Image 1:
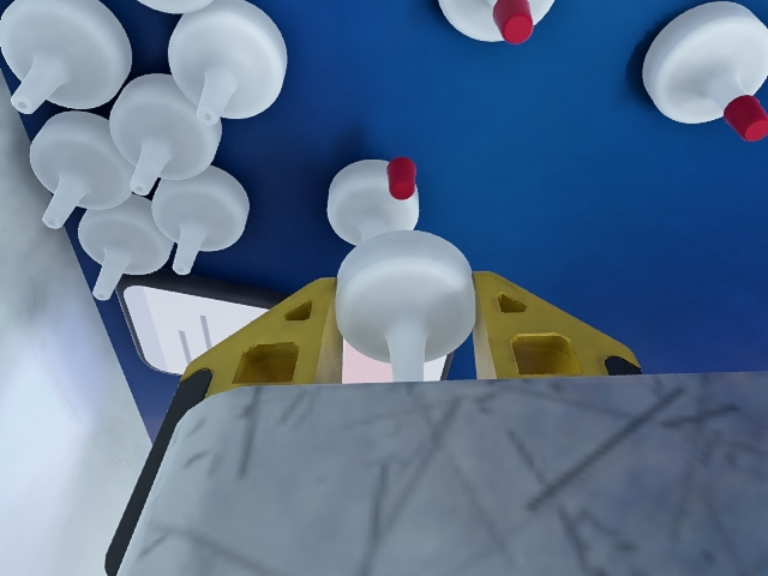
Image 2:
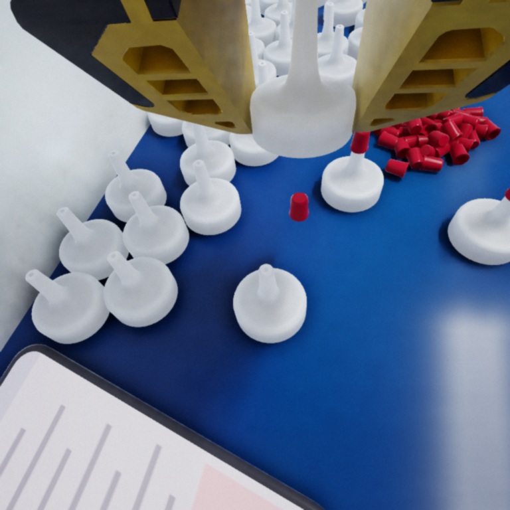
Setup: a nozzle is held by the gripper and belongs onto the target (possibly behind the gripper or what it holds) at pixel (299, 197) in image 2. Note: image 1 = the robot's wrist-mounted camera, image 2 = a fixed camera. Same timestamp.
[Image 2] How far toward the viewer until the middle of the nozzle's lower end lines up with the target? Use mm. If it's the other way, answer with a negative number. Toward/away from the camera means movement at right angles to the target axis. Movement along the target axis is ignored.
-1.5
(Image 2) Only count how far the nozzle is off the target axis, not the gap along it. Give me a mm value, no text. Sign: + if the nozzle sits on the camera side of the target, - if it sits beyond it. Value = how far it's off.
1.5
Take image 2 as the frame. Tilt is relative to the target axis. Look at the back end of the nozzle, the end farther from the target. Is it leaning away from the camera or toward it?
Away
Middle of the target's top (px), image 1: (402, 191)
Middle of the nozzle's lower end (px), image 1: (404, 286)
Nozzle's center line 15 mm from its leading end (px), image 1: (406, 329)
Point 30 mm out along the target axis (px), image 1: (404, 269)
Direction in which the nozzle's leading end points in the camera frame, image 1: [0.00, -0.63, 0.77]
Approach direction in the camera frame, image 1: [0.00, -0.73, 0.68]
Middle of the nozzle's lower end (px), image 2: (301, 129)
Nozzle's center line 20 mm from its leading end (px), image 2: (303, 63)
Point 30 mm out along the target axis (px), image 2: (301, 136)
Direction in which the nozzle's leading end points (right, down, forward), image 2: [0.07, 0.65, 0.76]
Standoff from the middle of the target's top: 34.0 mm
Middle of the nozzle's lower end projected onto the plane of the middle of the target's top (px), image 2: (299, 200)
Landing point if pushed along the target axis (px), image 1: (401, 196)
